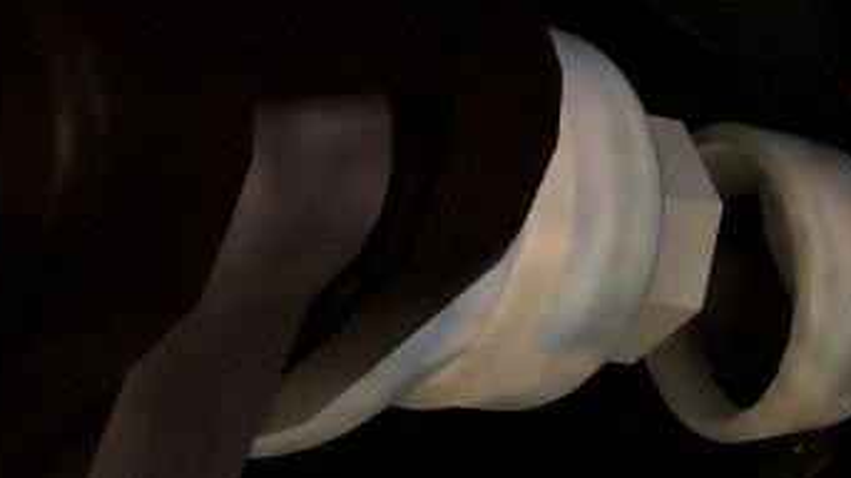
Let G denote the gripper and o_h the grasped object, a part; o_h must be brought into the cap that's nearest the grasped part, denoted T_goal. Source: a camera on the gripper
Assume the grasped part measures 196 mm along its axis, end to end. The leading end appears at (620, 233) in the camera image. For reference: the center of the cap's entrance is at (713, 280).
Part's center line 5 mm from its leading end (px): (583, 228)
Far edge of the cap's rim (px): (639, 277)
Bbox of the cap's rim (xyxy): [639, 142, 796, 419]
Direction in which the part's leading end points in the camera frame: [0.89, 0.14, 0.43]
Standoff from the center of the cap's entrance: 8.5 mm
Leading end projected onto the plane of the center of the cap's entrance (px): (698, 236)
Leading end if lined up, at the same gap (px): (634, 278)
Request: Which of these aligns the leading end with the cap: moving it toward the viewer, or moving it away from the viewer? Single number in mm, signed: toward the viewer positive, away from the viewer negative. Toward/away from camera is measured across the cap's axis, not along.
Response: 2.7
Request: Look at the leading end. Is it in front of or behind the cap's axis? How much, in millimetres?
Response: 2.7 mm behind
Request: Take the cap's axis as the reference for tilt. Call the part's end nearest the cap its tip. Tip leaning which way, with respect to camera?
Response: Away from the camera.
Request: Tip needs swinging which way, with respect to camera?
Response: Toward the camera.
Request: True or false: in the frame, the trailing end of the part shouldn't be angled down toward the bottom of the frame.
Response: False
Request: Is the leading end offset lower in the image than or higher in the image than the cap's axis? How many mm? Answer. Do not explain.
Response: 4.4 mm higher
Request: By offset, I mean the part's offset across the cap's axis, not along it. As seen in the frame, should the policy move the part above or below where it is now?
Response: Below
